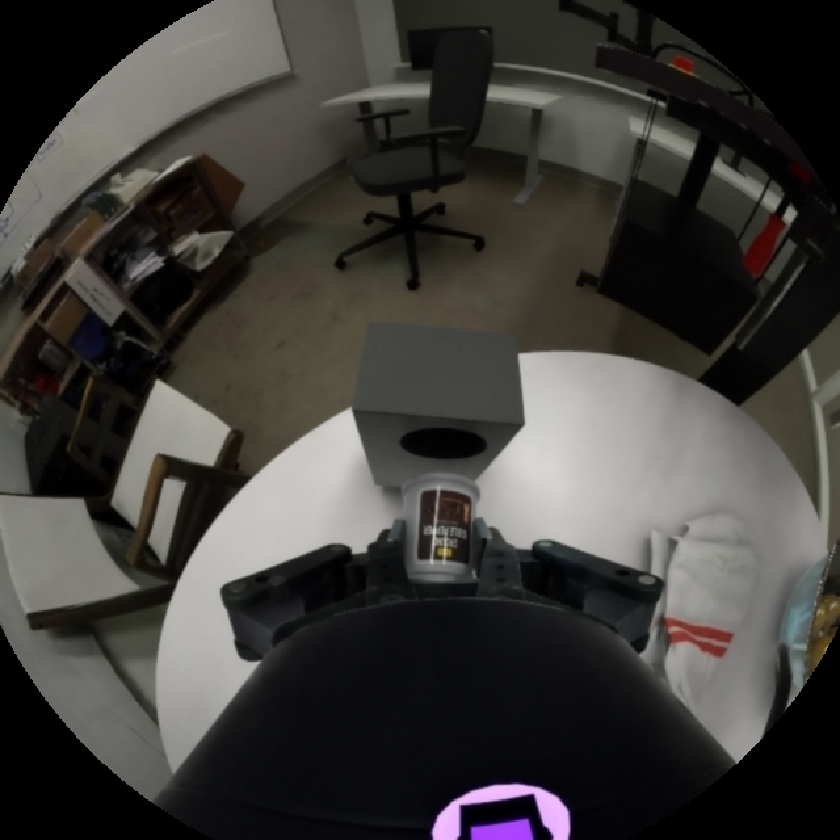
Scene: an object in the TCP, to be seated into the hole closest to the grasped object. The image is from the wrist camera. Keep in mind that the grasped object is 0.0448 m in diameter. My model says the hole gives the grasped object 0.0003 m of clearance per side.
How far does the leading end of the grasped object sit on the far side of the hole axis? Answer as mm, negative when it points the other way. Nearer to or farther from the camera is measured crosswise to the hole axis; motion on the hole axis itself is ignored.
+24.6
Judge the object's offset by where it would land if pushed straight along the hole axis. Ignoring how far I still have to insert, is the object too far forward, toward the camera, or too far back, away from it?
It's too far back.
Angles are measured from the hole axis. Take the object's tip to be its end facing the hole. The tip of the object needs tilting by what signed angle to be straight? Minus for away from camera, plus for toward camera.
+15°
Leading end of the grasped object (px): (441, 491)
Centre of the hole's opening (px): (443, 445)
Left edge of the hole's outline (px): (399, 443)
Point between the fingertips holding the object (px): (440, 533)
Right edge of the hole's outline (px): (487, 447)
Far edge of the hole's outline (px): (442, 459)
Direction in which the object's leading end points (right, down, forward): [0.08, -0.76, 0.64]
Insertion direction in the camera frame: [0.07, -0.90, 0.42]
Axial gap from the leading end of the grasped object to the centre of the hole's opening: 18.8 mm
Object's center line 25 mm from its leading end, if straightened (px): (438, 535)
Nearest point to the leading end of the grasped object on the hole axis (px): (441, 481)
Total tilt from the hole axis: 15 degrees
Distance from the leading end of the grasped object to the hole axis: 24.6 mm
